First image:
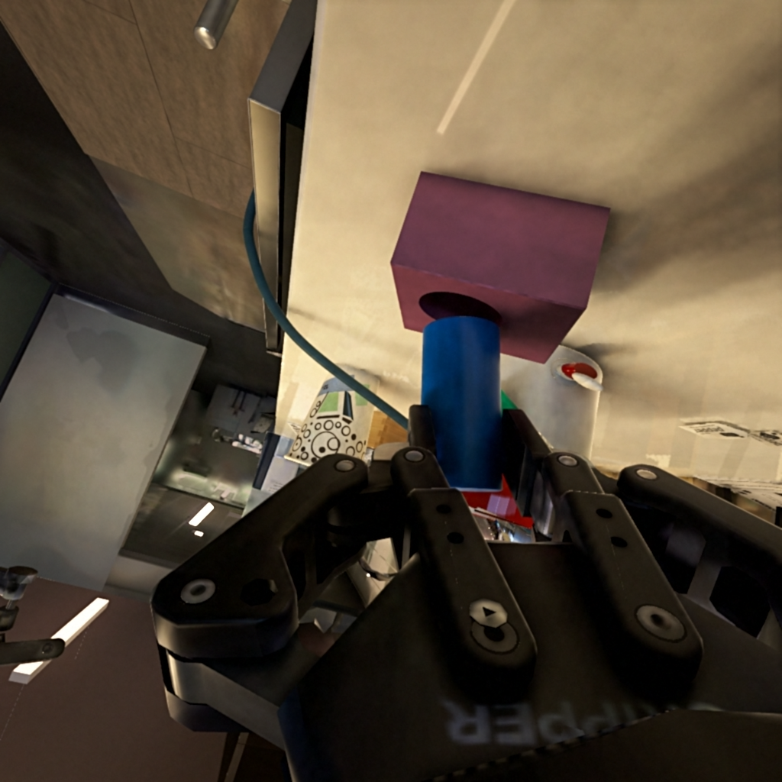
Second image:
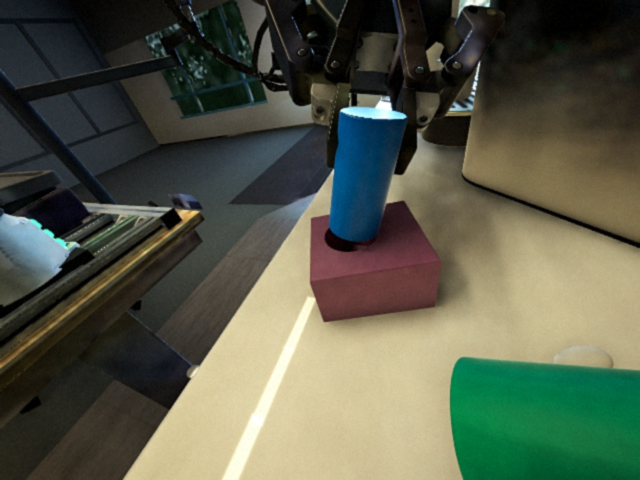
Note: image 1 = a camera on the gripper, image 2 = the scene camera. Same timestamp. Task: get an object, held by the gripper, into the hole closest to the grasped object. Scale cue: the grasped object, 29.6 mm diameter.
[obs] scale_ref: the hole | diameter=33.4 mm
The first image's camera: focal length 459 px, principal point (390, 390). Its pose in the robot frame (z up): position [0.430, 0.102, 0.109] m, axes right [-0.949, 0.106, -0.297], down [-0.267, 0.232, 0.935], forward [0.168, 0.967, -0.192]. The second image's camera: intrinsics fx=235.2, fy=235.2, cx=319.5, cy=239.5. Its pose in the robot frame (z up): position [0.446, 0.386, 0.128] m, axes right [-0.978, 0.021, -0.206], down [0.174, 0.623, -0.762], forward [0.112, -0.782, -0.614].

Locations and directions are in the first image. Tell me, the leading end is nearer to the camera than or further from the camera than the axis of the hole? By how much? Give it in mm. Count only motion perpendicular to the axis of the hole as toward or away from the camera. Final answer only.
Further, 2.0 mm
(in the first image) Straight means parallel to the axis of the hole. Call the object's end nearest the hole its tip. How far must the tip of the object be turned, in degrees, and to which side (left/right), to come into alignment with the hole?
15 degrees, right
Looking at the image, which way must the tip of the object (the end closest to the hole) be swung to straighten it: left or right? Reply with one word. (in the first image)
right
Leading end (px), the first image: (460, 330)
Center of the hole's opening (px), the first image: (459, 312)
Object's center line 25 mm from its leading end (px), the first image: (460, 392)
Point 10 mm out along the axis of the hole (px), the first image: (452, 336)
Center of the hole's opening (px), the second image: (350, 233)
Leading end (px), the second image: (353, 226)
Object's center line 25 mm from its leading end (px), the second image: (360, 188)
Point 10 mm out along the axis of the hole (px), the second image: (348, 220)
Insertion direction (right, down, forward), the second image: [0.21, 0.76, 0.61]
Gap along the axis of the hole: 6.2 mm
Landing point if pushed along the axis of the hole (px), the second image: (354, 234)
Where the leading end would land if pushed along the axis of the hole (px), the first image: (465, 316)
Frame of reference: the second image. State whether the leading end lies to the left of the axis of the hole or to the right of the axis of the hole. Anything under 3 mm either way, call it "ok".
ok
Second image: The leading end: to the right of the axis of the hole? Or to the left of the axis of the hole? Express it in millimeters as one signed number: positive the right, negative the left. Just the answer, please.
2.3
